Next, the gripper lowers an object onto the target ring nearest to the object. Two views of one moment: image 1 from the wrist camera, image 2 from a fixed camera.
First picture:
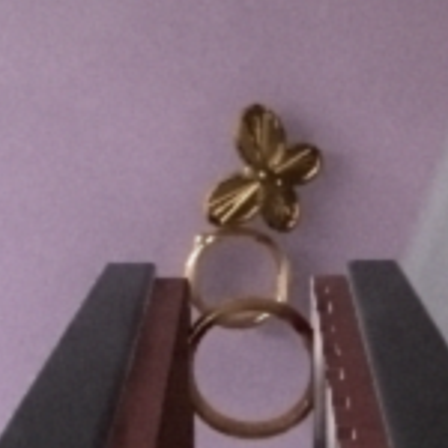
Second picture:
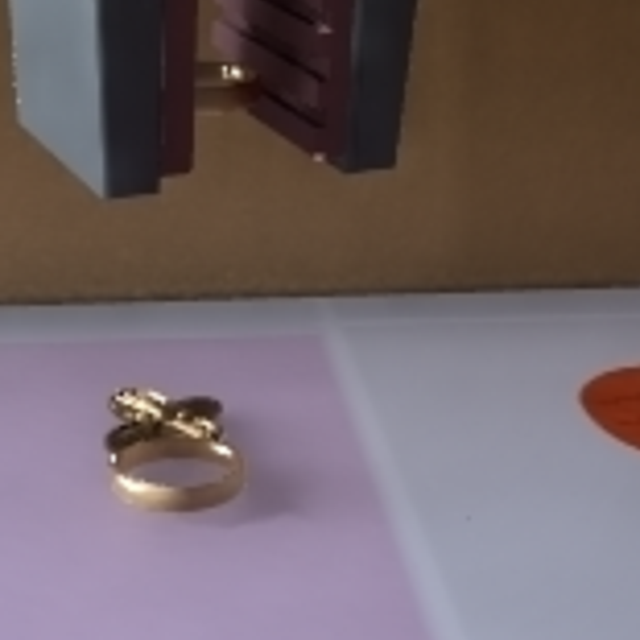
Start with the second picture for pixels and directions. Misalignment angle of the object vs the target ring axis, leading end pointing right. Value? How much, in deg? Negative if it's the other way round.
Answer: 0

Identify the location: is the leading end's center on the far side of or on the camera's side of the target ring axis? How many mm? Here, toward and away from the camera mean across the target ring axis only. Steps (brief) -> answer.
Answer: The second picture: leading end at [192, 99], target ring at [174, 461]
The first picture: leading end at [255, 361], target ring at [234, 278]
Let g be the gap along the axis, d the offset away from the second picture's camera, and s the offset to the right in the second picture
s ≈ 1.7 mm
In the second picture it looks 31.4 mm out along the axis: 0.91 g + 0.41 d = 31.4
In the first picture it looks 6.9 mm out along the axis: 0.27 g - 0.92 d + 0.28 s = 6.9
Solving: g = 33.3 mm, d = 2.8 mm
Final answer: far side, 2.8 mm

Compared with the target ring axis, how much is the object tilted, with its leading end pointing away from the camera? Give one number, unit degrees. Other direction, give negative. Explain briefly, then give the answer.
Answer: If it were straight, the object would be seen about 77° from end-on
It's seen about 77° from end-on
Its tail end leans 77 - 77 = 0°
Final answer: 0
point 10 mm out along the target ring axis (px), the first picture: [232, 304]
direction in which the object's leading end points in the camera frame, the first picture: [0.03, -0.15, 0.99]
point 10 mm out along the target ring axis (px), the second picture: [174, 358]
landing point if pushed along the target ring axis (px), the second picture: [193, 448]
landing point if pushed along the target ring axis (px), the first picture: [256, 262]

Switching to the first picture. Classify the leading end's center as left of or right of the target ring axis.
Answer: right
